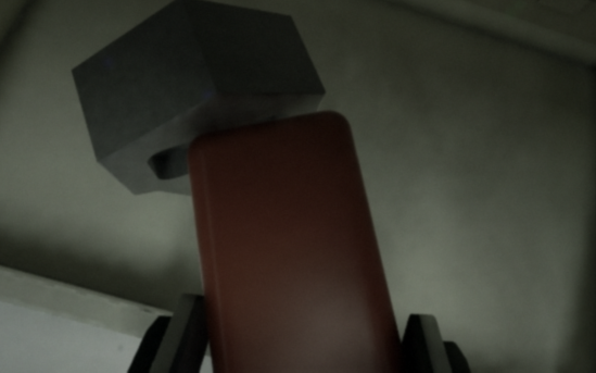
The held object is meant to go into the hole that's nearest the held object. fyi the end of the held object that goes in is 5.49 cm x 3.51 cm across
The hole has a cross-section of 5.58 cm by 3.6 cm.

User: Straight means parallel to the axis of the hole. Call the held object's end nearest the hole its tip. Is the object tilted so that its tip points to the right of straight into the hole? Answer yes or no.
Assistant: yes
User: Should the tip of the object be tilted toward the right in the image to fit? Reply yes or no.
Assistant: no
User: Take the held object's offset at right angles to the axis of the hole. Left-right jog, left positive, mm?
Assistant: 19 mm
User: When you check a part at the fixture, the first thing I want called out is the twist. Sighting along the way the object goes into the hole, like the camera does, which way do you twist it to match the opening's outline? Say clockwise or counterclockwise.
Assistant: clockwise
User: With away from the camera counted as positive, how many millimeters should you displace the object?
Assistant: 18 mm
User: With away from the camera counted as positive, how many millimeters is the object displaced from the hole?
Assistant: -18 mm
